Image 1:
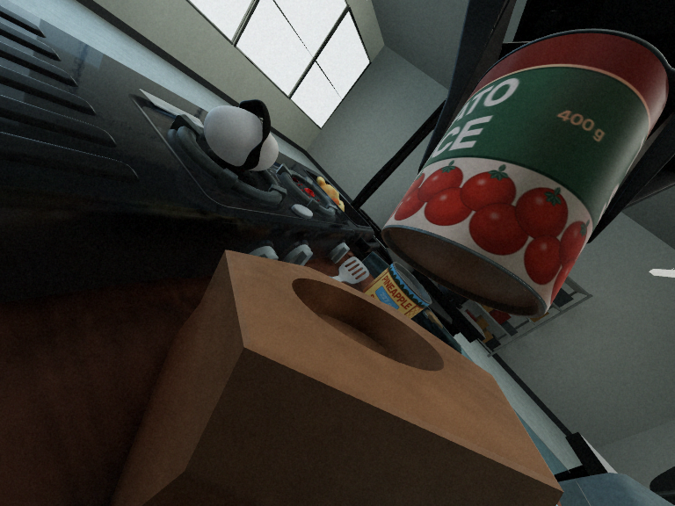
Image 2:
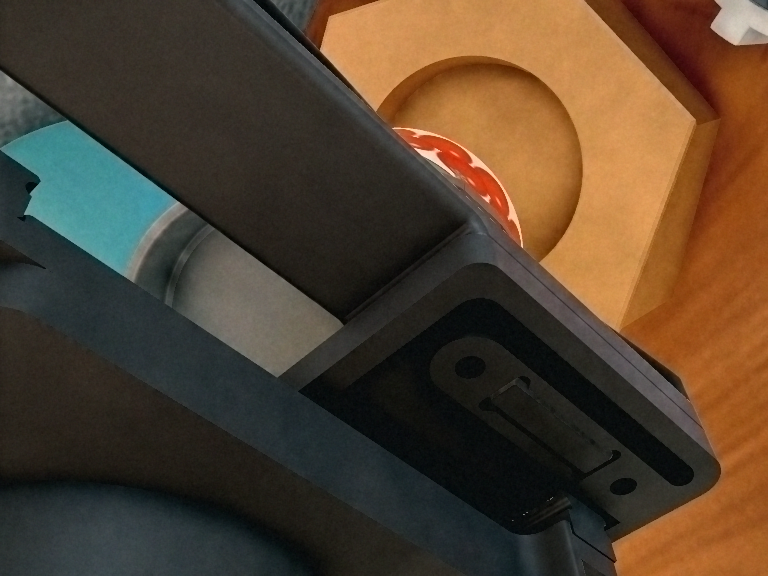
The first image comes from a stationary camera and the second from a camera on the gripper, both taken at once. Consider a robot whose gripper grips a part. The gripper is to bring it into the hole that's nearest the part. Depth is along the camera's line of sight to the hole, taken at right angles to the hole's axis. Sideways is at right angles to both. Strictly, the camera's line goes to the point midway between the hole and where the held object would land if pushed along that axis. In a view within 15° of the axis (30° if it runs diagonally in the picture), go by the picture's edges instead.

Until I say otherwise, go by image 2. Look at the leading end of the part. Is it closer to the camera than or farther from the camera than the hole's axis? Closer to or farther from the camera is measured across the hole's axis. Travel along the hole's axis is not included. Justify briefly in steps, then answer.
Image 2: leading end at (401, 250), hole at (465, 173)
Image 1: leading end at (447, 271), hole at (364, 314)
Let g be the gap along the axis, d the offset away from image 2's camera, and s the offset downward in image 2
s ≈ 19.6 mm
In image 2 it looks 15.7 mm out along the axis: 0.25 g + 0.96 d - 0.14 s = 15.7
In image 1 it looks 31.8 mm out along the axis: 0.97 g - 0.17 d + 0.14 s = 31.8
Solving: g = 31.9 mm, d = 10.9 mm
Final answer: Farther
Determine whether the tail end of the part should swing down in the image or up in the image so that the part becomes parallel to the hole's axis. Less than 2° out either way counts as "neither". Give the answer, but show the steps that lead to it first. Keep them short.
Leading end at (401, 250)
50 mm back along its center line: (338, 305)
If it were straight, that would be at (325, 267)
The difference has a component of 39.3 px down in the image
At about 4.7 px/mm, that's 39.3 / 4.7 = 8.4 mm
Its tail end leans asin(8.4 / 50) = 10° that way, so its leading end points up in the image
Final answer: Up
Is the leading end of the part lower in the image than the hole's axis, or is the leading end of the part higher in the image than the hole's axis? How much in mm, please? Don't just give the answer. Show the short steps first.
Leading end at (401, 250), hole at (465, 173)
Gap along the axis ≈ 31.7 mm
Pushed straight in, it lands at (436, 242)
Its miss has a component of 66.2 px down in the image
Scale that way ≈ 3.39 px/mm
Offset = 66.2 / 3.39 = 19.5 mm
Final answer: Lower, 19.5 mm
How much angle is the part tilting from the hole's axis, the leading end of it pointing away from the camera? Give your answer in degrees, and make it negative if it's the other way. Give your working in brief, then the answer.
Leading end at (401, 250)
50 mm back along its center line: (338, 305)
If it were straight, that would be at (325, 267)
The difference has a component of 8.0 px closer to the camera
At about 4.32 px/mm, that's 8.0 / 4.32 = 1.9 mm
Its tail end leans asin(1.9 / 50) = 2° that way, so its leading end points farther from the camera
Final answer: 2
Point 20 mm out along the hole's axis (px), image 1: (385, 273)
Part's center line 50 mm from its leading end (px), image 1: (507, 175)
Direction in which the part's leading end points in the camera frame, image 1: [-0.56, 0.83, -0.07]
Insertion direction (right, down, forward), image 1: [-0.44, 0.90, 0.04]
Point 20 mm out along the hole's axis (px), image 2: (447, 172)
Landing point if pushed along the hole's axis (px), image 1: (412, 339)
